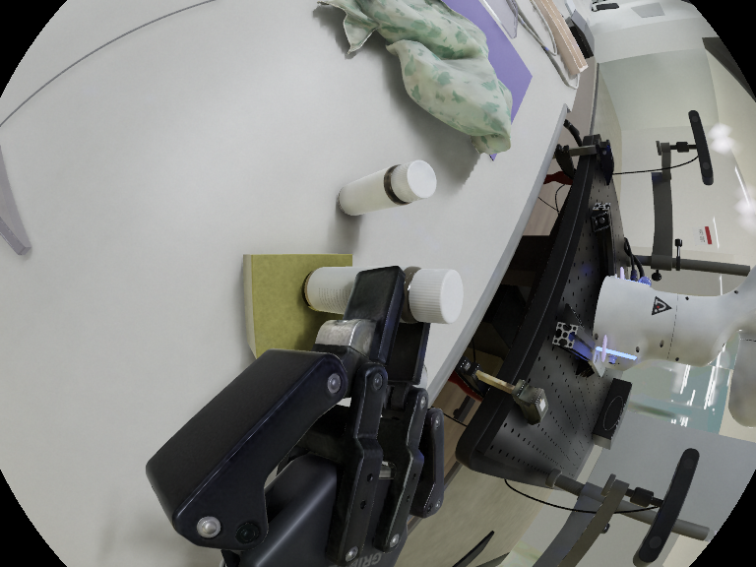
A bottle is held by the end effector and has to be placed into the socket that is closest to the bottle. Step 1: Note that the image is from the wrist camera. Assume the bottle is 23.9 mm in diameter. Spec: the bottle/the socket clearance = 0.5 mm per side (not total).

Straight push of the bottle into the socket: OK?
Not yet. Tilt the bottle's rear end 8° toward the bottom of the picture and 16° toward the viewer, pivoting on its leading end. Move the bottle 3.1 mm away from the viewer. Then push it straight in.
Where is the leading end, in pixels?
(320, 288)
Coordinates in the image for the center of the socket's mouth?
(322, 289)
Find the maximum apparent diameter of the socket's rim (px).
44 px
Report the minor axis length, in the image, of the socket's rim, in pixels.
40 px
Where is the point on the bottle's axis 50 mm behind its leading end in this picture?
(394, 293)
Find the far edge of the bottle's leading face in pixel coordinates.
(335, 294)
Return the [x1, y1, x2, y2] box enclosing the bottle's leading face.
[303, 267, 335, 310]
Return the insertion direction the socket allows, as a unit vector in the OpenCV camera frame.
[-0.55, -0.10, 0.83]
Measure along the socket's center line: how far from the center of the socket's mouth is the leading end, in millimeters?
4.2 mm
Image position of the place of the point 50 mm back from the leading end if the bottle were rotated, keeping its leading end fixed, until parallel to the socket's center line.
(367, 303)
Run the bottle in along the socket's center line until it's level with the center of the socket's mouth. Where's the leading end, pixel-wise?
(317, 288)
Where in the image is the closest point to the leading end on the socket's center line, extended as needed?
(325, 290)
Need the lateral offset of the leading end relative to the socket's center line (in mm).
3.1 mm
